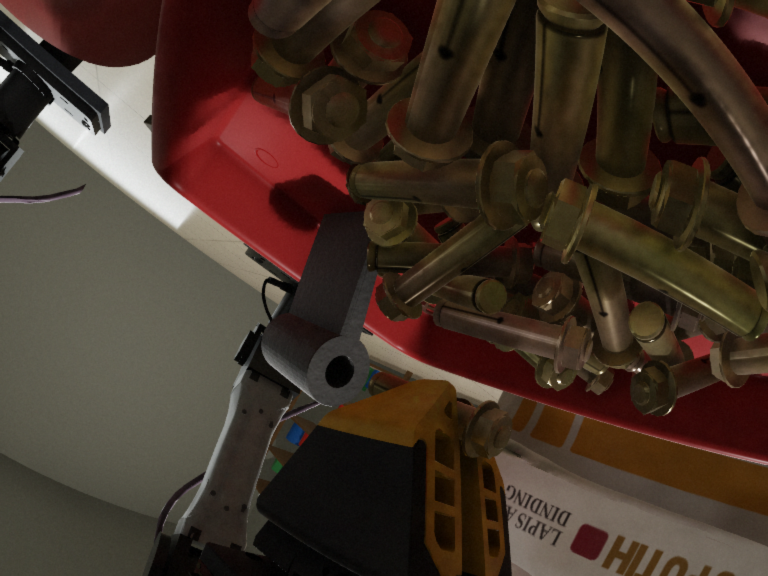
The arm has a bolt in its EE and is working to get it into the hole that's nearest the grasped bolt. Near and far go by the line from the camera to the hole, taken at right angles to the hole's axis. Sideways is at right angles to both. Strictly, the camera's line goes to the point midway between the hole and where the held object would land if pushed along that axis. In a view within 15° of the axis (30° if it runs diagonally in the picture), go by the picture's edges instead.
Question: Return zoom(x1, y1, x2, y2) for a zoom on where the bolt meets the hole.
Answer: zoom(300, 310, 400, 410)
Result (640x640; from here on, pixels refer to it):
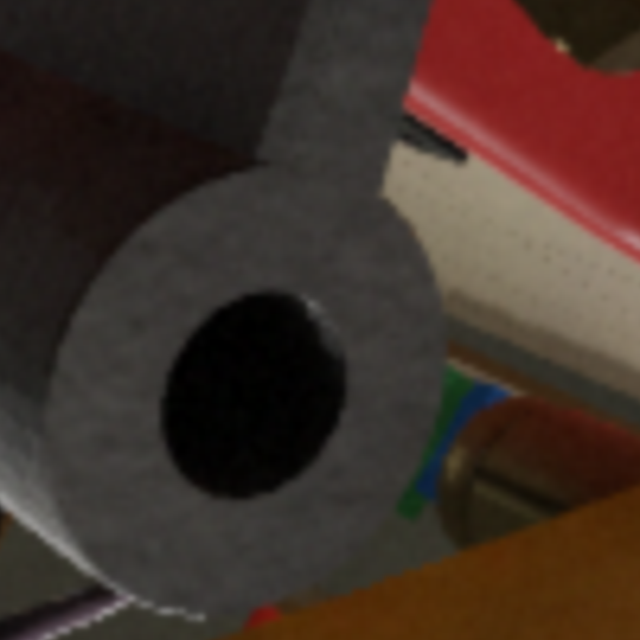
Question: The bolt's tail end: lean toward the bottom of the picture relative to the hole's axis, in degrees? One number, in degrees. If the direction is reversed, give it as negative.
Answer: -2
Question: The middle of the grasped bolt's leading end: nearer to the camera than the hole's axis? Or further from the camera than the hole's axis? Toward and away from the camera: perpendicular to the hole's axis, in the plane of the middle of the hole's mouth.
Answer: Further
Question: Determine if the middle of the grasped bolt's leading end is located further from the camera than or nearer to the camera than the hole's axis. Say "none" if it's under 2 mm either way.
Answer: Further
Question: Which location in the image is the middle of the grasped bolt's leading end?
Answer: (499, 475)
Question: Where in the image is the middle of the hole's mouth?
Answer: (256, 396)
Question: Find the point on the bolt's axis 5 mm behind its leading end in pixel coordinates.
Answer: (550, 499)
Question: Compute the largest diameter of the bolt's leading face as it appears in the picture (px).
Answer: 171
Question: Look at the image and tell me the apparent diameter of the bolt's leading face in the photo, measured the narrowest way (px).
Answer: 125
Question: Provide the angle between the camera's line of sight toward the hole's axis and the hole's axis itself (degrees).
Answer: 38
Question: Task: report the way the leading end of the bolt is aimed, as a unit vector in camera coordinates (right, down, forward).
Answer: [-0.63, -0.09, 0.77]
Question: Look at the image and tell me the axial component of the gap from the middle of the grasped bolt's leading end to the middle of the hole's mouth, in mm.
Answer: 20.4
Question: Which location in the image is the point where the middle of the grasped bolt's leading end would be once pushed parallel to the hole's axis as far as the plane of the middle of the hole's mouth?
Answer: (317, 380)
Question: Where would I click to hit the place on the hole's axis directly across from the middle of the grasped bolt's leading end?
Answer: (435, 496)
